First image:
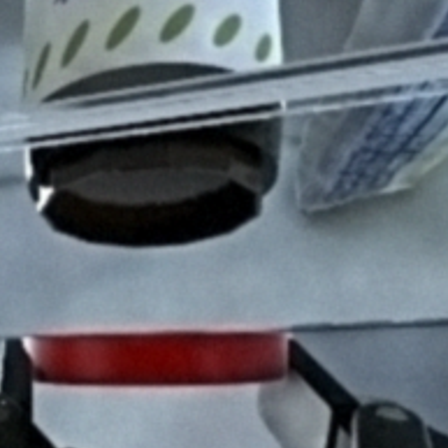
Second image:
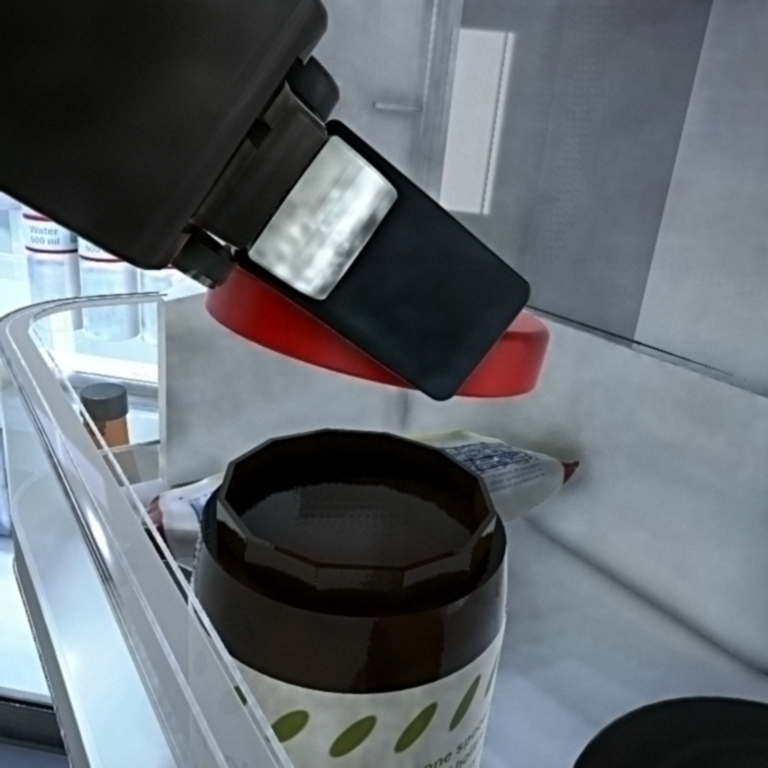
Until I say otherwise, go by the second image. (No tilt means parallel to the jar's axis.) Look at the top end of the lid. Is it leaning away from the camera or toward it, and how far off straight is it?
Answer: Away from the camera, 6 degrees
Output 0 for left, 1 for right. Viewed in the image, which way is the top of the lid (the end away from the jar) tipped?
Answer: 1
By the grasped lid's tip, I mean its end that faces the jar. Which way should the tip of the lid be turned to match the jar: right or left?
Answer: Right
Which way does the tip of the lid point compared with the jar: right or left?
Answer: Left
